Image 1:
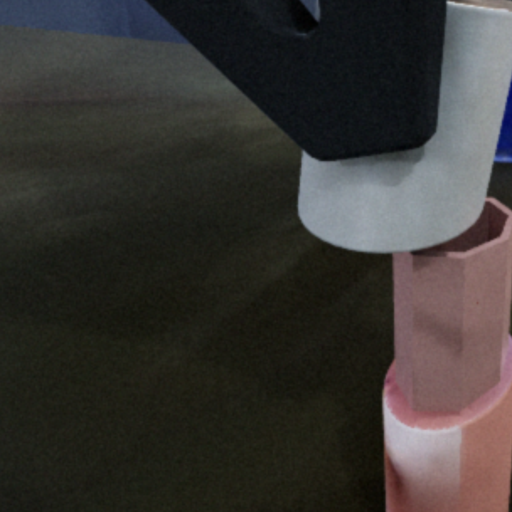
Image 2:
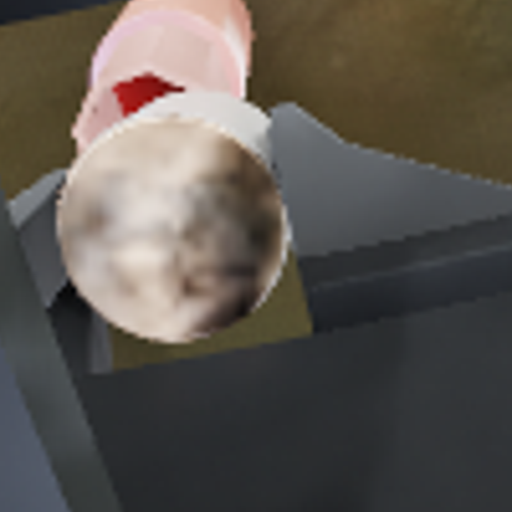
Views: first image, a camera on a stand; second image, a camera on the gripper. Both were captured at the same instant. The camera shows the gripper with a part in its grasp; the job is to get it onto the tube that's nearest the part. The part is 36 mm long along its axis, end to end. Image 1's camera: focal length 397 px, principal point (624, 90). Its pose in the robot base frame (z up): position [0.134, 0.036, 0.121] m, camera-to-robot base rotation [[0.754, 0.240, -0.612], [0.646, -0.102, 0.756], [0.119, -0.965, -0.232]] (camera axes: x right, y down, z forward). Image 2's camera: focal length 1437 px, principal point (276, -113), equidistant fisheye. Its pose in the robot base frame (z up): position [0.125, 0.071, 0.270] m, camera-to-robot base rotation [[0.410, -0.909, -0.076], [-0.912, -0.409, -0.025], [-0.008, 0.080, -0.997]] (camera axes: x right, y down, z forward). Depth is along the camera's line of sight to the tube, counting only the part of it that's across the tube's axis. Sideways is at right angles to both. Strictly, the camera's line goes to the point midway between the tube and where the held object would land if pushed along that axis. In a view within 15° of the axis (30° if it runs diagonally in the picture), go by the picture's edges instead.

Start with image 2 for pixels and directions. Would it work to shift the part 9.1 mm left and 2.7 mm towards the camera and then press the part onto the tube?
No. Tilt the part's tail end 4° right and 8° away from the camera, pivoting on its leading end. Then make that move, and slide it straight on.
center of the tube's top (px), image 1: (458, 222)
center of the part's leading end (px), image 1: (400, 201)
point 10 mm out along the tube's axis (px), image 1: (460, 172)
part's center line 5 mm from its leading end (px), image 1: (404, 174)
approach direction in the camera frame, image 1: [-0.12, 0.97, 0.23]
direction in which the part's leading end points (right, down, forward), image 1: [-0.27, 0.93, 0.23]
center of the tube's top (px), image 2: (147, 134)
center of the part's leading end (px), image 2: (201, 185)
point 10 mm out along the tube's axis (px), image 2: (139, 153)
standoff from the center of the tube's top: 6.9 mm
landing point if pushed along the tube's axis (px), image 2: (204, 171)
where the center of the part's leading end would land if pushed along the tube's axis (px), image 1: (400, 238)

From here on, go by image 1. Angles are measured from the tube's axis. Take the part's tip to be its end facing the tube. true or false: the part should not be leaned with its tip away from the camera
true

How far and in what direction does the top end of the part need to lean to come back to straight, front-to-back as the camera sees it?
4° away from the camera
